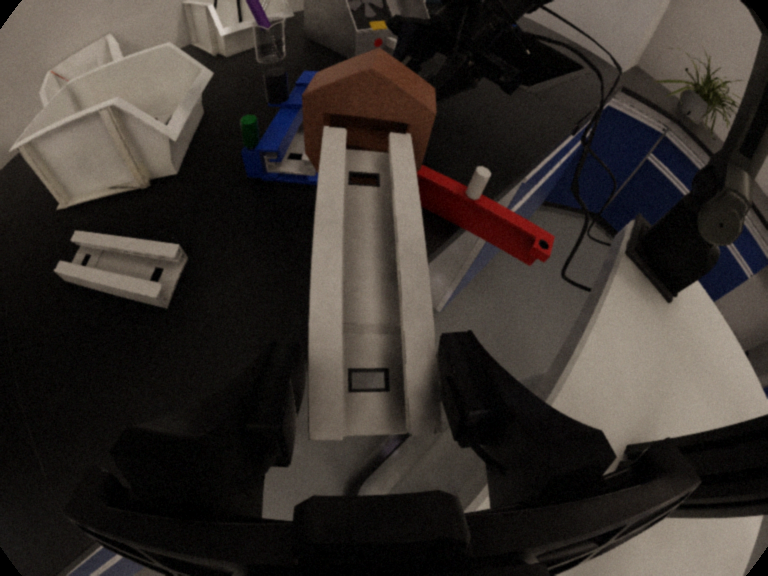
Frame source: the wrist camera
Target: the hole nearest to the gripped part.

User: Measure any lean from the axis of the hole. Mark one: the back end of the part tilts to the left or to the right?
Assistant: right
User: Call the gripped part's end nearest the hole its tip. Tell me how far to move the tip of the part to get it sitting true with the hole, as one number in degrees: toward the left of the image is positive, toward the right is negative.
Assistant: -9°
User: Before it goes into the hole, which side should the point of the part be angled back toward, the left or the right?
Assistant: It should be angled back toward the right.
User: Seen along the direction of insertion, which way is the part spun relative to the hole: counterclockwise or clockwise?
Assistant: It's spun clockwise.
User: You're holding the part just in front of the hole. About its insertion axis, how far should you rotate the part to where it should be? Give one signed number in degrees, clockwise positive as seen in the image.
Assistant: -3°
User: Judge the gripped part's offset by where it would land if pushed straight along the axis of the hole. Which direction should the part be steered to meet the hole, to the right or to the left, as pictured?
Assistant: It should be steered to the left.
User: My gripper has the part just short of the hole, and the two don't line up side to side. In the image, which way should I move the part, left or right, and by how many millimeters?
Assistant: Left, 1.5 mm
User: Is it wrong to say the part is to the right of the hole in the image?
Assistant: No
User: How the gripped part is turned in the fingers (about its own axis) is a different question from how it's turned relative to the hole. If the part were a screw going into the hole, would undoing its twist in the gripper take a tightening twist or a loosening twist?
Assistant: It would take a loosening twist of 9 degrees.
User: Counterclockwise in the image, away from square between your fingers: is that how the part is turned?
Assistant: No
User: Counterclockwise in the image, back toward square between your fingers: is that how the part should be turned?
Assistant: Yes
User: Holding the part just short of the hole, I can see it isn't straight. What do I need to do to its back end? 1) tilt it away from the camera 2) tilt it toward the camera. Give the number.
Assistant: 2
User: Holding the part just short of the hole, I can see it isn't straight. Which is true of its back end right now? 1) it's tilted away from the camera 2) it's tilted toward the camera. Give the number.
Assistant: 1
